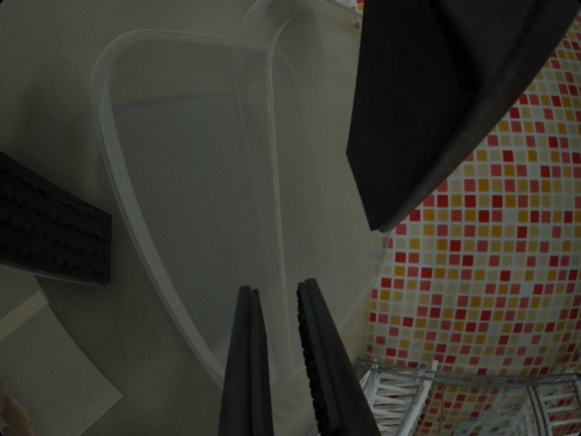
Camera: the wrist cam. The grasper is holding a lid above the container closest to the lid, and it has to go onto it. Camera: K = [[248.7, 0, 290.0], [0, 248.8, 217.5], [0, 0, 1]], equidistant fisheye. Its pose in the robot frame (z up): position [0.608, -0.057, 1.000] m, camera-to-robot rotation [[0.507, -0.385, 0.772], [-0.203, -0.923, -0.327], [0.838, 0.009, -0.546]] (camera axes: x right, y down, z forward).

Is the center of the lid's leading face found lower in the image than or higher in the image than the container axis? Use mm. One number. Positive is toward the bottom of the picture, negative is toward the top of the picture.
-1
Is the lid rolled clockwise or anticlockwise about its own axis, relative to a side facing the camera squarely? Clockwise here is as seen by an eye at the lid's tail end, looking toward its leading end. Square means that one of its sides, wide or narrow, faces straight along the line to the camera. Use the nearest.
anticlockwise
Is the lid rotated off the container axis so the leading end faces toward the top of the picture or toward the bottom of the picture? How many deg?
up, 18°
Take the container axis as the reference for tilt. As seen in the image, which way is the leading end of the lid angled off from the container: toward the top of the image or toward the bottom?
top
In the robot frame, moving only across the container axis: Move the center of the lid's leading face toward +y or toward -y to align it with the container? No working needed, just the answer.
+y
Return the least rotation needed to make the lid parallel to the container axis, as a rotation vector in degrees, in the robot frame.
[-15, 10, 0]
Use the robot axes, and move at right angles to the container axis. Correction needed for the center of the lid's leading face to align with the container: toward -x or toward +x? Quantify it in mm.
-x, 21 mm
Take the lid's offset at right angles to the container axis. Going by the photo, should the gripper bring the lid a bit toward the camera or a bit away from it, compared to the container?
A bit toward the camera, 22 mm.
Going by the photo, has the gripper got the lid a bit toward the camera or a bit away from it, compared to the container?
A bit away from the camera, 22 mm.
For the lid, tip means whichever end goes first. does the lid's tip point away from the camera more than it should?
yes
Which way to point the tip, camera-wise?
Toward the camera.
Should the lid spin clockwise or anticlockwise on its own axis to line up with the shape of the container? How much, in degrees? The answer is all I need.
clockwise, 3°
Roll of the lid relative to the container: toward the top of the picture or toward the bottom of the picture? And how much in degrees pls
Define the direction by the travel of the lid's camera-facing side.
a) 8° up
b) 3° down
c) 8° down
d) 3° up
b
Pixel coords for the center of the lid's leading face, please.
[353, 219]
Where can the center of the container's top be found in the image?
[267, 219]
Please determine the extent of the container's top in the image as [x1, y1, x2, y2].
[84, 28, 338, 419]
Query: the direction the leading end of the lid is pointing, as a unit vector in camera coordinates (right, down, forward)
[-0.76, -0.31, 0.56]
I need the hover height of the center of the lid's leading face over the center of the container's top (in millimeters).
33 mm
